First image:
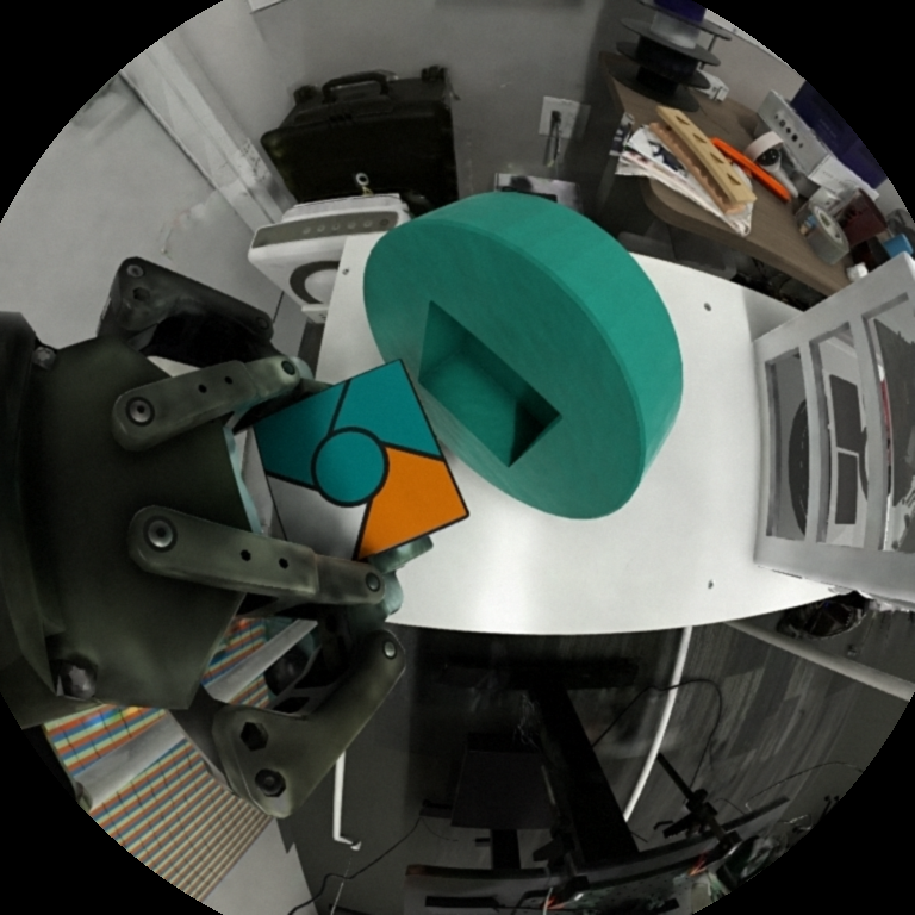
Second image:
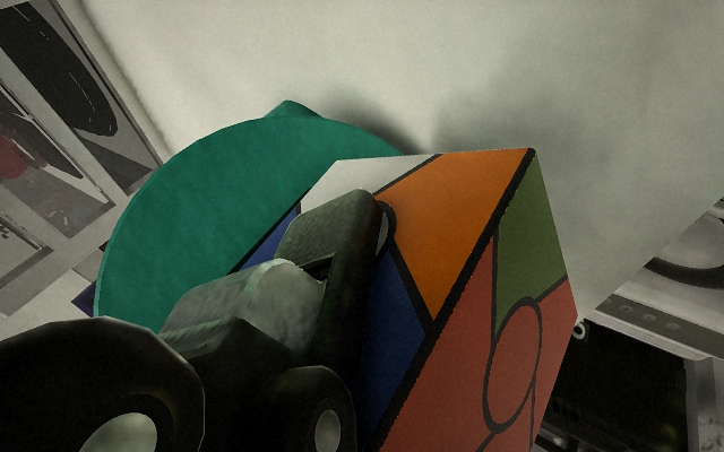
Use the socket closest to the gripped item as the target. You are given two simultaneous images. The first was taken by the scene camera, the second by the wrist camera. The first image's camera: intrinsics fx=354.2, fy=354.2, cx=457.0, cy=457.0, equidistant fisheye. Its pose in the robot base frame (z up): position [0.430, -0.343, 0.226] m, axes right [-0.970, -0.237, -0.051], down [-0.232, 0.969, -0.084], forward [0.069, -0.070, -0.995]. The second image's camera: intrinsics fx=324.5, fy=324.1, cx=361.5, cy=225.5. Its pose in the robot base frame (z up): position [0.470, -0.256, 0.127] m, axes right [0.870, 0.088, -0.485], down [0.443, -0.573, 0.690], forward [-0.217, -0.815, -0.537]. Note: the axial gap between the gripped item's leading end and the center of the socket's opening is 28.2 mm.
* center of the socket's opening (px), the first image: [475, 395]
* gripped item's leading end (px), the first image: [435, 451]
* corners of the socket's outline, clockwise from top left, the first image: [430, 298], [564, 417], [508, 468], [418, 382]
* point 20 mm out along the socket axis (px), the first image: [441, 425]
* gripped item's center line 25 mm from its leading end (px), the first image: [375, 476]
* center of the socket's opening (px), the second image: [316, 295]
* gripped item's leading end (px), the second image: [332, 288]
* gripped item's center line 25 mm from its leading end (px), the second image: [389, 311]
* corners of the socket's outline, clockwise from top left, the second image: [310, 185], [413, 283], [322, 406], [193, 309]
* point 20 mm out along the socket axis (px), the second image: [329, 304]
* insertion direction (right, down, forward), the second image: [-0.35, 0.05, 0.94]
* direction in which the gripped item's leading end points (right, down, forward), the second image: [-0.67, -0.11, 0.74]
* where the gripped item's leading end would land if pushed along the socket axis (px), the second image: [313, 278]
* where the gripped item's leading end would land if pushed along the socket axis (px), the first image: [482, 407]

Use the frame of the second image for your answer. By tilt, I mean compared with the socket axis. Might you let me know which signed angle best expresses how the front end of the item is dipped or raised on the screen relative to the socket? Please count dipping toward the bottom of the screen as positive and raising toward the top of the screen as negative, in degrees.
-8.3°

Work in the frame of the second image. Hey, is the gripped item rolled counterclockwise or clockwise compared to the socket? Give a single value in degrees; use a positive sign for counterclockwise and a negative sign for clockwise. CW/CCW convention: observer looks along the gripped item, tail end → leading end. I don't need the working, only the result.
-0.4

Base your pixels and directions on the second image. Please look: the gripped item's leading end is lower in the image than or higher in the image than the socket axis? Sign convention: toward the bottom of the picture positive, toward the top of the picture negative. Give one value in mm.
-7

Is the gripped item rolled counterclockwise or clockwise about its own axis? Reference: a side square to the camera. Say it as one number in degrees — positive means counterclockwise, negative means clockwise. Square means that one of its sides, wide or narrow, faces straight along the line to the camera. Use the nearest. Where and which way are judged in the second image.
-17.7

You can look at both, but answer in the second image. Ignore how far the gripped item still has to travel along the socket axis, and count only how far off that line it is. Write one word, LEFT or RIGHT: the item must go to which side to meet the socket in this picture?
RIGHT

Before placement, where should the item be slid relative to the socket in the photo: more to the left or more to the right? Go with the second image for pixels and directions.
It should be slid more to the right.

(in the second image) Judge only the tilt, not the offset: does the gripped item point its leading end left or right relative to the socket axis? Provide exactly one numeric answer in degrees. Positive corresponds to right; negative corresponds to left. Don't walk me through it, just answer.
-21.9

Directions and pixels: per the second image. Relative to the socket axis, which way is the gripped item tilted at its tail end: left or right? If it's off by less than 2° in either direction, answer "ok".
right
